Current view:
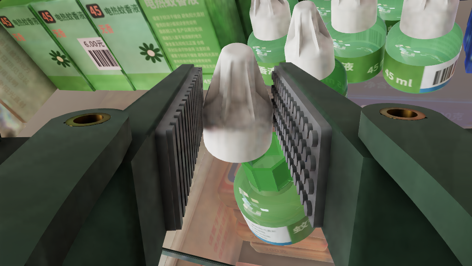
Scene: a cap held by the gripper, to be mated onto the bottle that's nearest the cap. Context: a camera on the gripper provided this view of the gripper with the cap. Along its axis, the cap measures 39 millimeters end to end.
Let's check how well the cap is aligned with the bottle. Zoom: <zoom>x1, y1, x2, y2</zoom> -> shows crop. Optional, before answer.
<zoom>130, 20, 350, 240</zoom>
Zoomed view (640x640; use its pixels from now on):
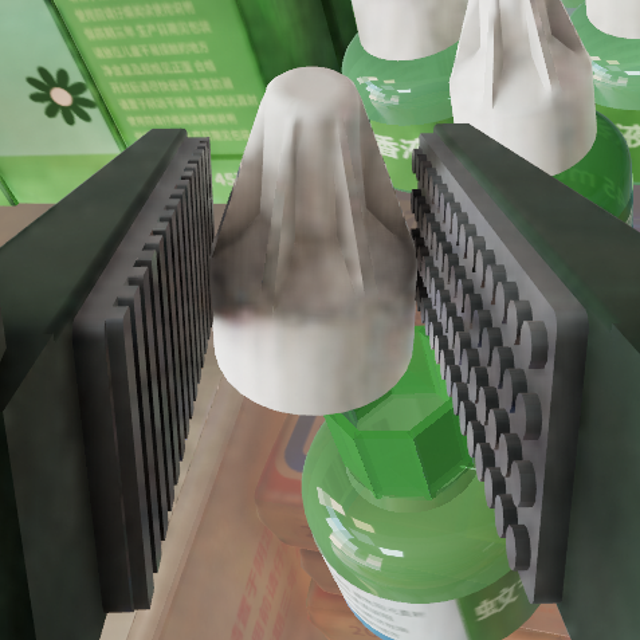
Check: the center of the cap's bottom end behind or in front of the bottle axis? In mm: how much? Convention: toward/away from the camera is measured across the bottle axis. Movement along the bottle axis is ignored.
2.0 mm behind
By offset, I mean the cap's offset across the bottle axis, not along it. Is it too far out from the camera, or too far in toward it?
Too far out from the camera, 2.0 mm.
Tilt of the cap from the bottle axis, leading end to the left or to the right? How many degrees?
14.6 degrees left
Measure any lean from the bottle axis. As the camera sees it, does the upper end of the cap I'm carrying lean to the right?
Yes
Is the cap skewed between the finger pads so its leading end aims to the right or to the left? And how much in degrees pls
0.2 degrees right
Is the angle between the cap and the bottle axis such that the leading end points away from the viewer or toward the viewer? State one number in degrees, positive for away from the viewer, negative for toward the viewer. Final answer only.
-1.3
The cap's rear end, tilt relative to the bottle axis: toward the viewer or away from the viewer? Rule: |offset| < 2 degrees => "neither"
neither
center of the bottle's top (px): (390, 380)
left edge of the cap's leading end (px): (215, 357)
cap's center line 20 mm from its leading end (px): (312, 225)
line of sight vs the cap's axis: 44.9 degrees
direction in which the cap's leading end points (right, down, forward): [0.01, 0.72, 0.70]
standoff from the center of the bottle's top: 11.0 mm
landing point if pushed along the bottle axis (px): (332, 389)
